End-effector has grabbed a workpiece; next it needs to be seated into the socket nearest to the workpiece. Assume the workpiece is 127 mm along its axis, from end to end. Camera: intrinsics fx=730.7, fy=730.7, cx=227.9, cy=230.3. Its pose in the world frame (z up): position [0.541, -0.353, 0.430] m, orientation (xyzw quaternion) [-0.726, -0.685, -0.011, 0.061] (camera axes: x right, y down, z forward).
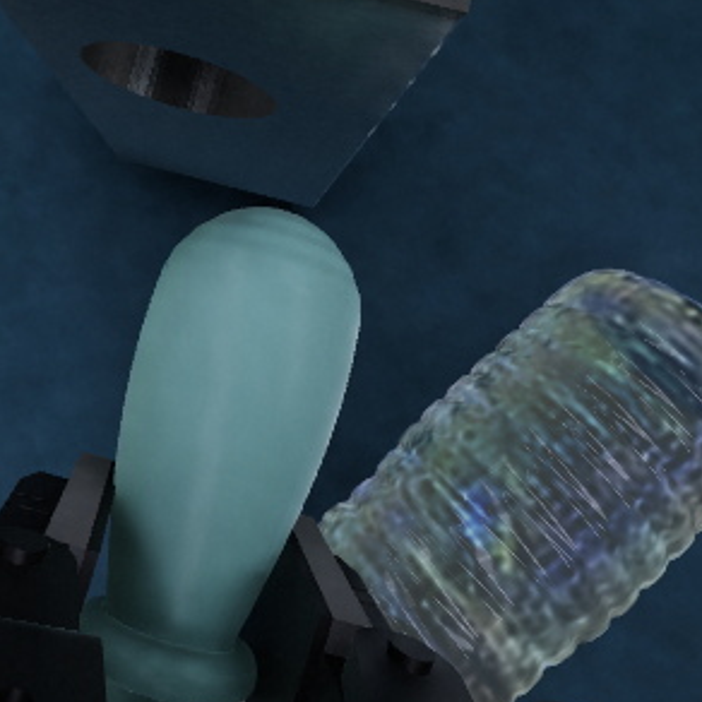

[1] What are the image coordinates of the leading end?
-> x=282, y=213
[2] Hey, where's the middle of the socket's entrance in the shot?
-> x=178, y=83
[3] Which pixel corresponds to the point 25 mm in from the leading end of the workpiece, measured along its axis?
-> x=243, y=364
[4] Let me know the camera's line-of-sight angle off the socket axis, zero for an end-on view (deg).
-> 75
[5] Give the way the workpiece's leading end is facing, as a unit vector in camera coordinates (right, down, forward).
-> [0.26, -0.93, 0.24]
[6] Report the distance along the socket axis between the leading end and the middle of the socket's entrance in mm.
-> 17 mm
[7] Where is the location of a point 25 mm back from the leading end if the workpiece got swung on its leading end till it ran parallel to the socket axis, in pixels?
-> x=244, y=364
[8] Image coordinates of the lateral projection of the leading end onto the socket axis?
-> x=152, y=180
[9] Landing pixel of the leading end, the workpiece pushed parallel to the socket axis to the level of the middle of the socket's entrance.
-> x=308, y=114
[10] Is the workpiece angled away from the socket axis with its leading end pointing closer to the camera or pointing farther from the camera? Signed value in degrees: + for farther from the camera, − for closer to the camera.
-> 8
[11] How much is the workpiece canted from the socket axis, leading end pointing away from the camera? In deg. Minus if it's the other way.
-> 8
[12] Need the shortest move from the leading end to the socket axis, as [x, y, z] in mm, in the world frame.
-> [-6.9, -20.8, -3.4]
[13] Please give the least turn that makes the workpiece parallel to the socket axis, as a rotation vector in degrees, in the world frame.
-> [3, 8, 2]
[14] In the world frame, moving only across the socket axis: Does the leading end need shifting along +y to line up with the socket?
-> no
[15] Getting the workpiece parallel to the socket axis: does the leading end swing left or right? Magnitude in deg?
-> 1° left
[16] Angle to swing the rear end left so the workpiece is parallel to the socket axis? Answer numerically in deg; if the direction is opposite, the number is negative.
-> -1
